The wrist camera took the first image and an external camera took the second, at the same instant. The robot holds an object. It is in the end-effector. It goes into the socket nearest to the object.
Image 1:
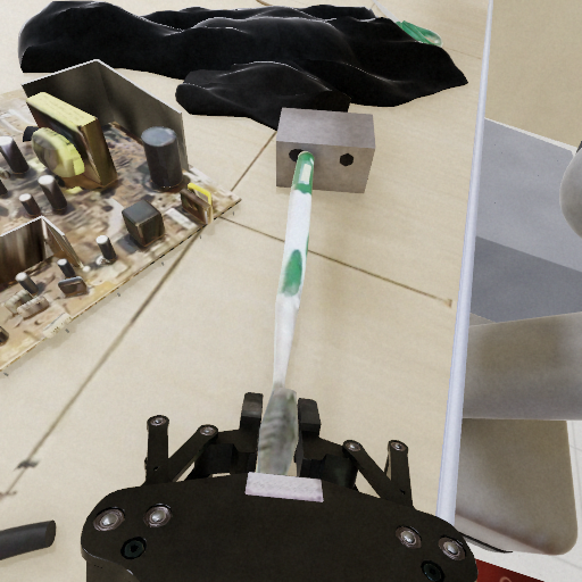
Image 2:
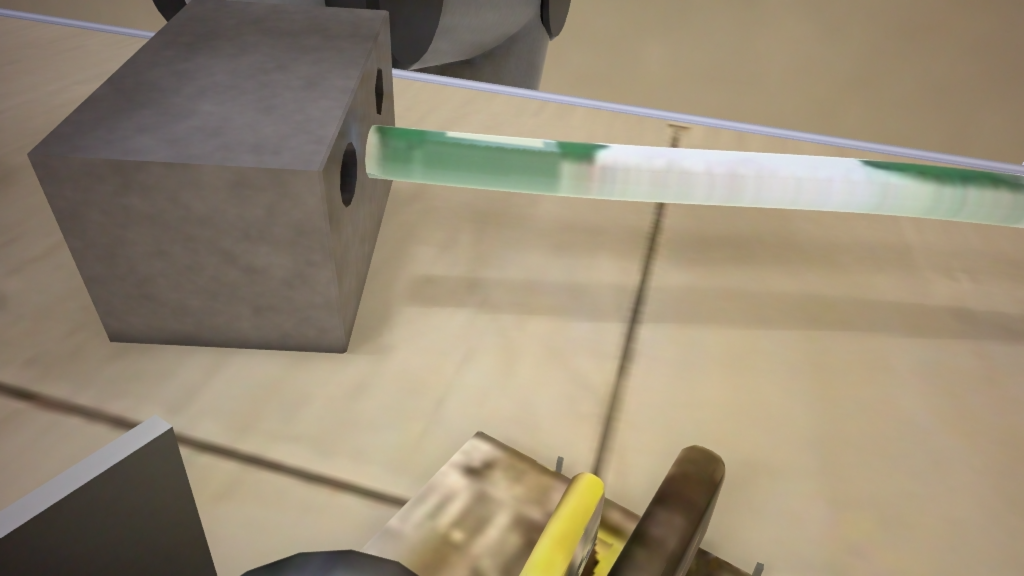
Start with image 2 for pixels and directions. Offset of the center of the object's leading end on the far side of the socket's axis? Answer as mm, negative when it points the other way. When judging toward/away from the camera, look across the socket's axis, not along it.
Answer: 3.6
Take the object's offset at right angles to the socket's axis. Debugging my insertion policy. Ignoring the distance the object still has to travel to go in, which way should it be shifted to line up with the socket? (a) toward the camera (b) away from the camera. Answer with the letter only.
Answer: a
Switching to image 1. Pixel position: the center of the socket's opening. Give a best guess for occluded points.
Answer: [298, 156]
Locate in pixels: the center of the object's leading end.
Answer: [306, 157]
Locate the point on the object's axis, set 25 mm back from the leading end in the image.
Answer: [303, 181]
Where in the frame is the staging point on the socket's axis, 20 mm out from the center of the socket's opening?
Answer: [296, 174]
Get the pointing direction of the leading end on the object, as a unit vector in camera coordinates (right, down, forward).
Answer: [0.10, -0.83, 0.55]
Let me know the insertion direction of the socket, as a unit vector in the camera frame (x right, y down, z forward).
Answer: [0.09, -0.82, 0.56]
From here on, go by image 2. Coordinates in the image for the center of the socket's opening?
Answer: [349, 175]
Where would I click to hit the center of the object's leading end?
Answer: [371, 151]
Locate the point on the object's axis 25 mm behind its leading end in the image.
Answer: [514, 163]
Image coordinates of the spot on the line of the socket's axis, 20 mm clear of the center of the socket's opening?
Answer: [466, 181]
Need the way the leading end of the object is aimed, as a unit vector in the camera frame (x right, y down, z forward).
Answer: [-1.00, -0.08, -0.03]
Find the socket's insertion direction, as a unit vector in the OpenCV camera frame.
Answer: [-1.00, -0.05, -0.03]
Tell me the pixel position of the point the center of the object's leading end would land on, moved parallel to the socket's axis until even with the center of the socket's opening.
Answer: [353, 150]
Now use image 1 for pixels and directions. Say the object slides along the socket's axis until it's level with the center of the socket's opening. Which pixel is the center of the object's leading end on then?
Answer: [306, 154]
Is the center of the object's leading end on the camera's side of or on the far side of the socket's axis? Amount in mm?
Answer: 2.0 mm to the camera's side
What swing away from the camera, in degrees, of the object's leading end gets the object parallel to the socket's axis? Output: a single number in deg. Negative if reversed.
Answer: 1
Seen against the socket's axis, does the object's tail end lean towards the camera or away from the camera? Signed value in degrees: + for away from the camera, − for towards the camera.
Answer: 1
